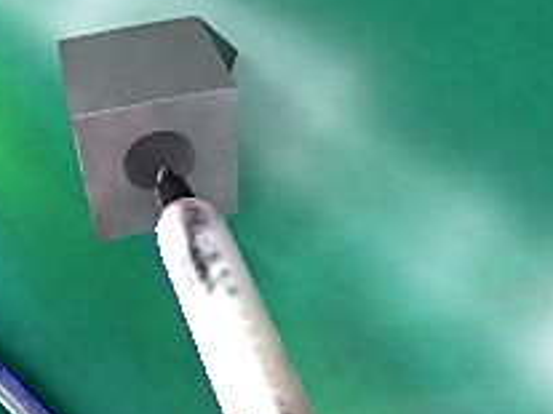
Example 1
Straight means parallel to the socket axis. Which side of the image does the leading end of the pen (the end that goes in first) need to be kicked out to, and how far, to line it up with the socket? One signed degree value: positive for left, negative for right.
-3.5°
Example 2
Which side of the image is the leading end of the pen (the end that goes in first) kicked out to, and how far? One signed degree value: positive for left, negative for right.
3.5°
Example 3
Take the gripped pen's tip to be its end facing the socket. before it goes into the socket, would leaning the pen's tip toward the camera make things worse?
yes
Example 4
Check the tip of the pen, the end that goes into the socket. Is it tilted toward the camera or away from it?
Toward the camera
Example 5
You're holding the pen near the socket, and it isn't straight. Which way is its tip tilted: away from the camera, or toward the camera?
toward
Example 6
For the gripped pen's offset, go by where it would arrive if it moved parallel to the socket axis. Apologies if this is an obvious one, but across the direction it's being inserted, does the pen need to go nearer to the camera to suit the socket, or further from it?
further
